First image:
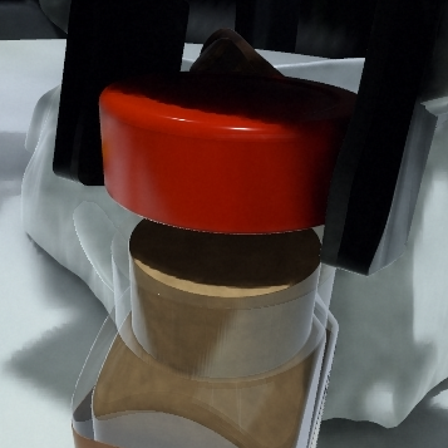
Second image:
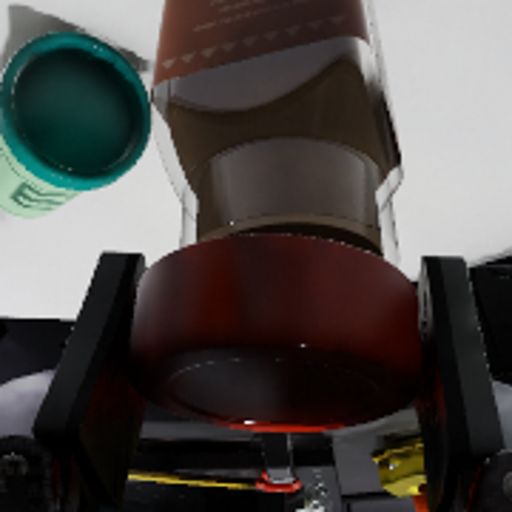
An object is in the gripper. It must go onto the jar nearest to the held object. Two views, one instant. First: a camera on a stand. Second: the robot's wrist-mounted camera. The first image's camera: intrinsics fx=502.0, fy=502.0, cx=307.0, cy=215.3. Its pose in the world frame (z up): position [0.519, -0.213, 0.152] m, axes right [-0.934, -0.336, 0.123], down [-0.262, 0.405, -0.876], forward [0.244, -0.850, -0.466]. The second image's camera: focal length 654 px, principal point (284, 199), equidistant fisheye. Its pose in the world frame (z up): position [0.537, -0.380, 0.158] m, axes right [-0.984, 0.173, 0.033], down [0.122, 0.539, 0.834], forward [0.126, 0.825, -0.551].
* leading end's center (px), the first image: (240, 179)
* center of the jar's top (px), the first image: (228, 238)
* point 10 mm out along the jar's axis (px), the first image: (231, 186)
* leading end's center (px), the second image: (277, 306)
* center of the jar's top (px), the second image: (289, 272)
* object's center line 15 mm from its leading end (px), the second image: (272, 396)
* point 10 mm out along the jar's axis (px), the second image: (291, 326)
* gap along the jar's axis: 0.9 cm
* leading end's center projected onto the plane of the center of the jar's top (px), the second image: (275, 257)
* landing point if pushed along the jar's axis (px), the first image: (237, 222)

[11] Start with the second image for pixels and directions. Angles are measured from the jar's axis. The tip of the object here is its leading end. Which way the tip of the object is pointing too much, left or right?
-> It points too much to the right.

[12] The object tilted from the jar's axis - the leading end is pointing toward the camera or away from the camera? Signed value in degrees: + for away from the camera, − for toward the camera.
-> 2

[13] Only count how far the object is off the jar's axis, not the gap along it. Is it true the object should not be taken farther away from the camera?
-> No

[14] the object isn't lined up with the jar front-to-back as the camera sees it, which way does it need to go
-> back, away from the camera

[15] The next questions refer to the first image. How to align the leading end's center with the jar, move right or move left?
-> left
